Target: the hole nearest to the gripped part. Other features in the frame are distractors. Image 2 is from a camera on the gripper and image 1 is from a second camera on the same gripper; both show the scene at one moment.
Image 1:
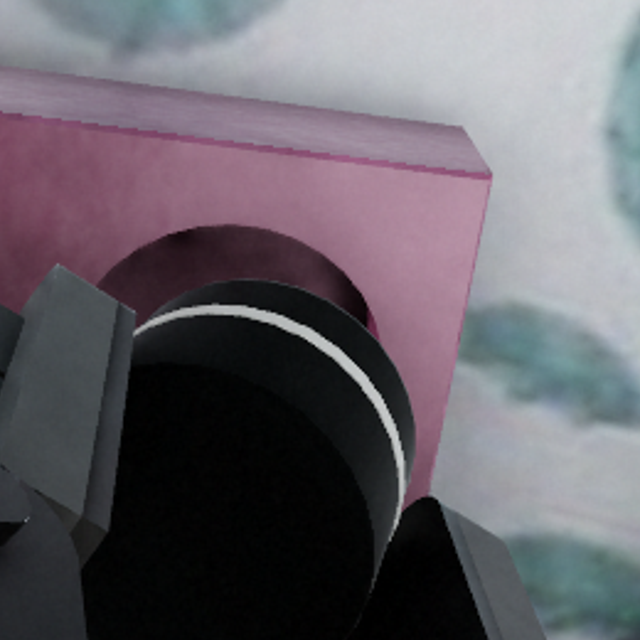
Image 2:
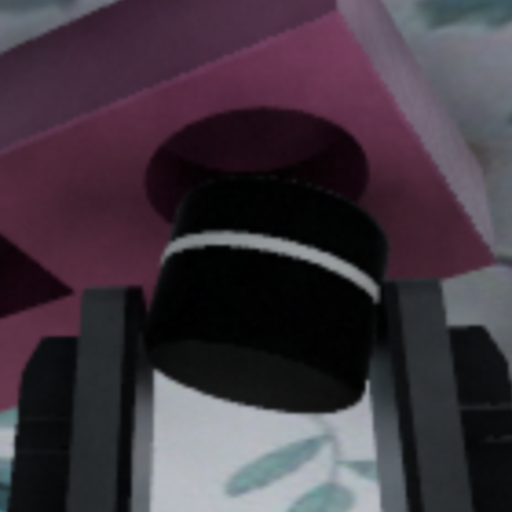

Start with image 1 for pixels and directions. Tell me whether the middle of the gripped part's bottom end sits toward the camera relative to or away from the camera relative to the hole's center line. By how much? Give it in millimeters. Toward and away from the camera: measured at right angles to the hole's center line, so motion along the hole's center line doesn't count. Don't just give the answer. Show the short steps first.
Image 1: leading end at (267, 417), hole at (225, 374)
Image 2: leading end at (285, 221), hole at (256, 181)
Let g be the gap along the axis, d the offset away from image 1's camera, and s the offset to the right in image 1
s ≈ 3.5 mm
In image 1 it looks 3.9 mm out along the axis: 0.43 g + 0.9 d - 0.03 s = 3.9
In image 2 it looks 5.2 mm out along the axis: 0.8 g + 0.48 d - 0.36 s = 5.2
Solving: g = 7.6 mm, d = 0.8 mm
So: Away, 0.8 mm
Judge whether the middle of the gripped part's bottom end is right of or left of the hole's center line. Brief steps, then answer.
Leading end at (267, 417), hole at (225, 374)
Gap along the axis ≈ 7.4 mm
Pushed straight in, it lands at (264, 380)
Its miss has a component of 38.1 px right
Scale that way ≈ 10.98 px/mm
Offset = 38.1 / 10.98 = 3.5 mm
So: Right
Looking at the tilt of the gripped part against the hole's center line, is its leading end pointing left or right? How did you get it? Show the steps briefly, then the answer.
Leading end at (267, 417)
20 mm back along its center line: (191, 536)
If it were straight, that would be at (279, 540)
The difference has a component of 87.6 px left
At about 13.56 px/mm, that's 87.6 / 13.56 = 6.5 mm
Its back end leans asin(6.5 / 20) = 19° that way, so its leading end points right
So: Right
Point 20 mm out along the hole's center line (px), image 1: (230, 483)
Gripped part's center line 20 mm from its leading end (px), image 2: (251, 371)
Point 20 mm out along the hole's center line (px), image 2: (264, 315)
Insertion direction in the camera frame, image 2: [-0.04, -0.88, 0.47]
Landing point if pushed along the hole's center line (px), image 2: (282, 173)
